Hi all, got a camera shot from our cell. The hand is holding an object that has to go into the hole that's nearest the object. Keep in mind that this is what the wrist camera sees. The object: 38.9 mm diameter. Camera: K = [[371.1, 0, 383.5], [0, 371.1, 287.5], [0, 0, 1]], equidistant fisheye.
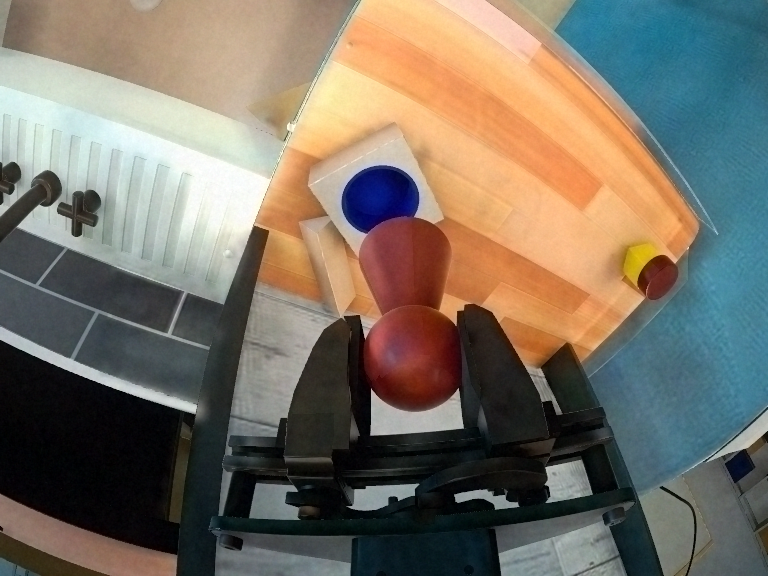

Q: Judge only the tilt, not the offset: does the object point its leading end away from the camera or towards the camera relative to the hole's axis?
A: away
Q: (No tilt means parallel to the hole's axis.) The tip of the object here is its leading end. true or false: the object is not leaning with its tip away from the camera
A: false
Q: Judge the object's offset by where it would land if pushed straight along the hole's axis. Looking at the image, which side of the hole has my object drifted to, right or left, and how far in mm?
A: Right, 4 mm
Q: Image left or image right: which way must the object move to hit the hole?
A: Image left
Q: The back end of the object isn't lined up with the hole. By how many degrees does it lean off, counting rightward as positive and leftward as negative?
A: -7°
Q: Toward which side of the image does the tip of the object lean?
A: Right
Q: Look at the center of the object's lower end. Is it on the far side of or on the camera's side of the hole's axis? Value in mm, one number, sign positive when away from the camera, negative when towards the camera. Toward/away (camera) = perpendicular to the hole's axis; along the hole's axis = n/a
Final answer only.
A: -7
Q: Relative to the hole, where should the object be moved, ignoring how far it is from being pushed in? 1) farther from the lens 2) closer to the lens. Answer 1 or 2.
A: 1
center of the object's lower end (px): (405, 257)
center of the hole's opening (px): (380, 201)
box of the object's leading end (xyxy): [358, 215, 451, 293]
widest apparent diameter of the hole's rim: 71 px
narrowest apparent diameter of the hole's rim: 63 px
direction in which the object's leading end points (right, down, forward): [0.00, -0.61, 0.79]
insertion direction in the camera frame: [-0.12, -0.63, 0.77]
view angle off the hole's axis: 27 deg
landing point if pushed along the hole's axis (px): (384, 190)
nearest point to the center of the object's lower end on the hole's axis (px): (399, 271)
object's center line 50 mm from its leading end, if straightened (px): (431, 346)
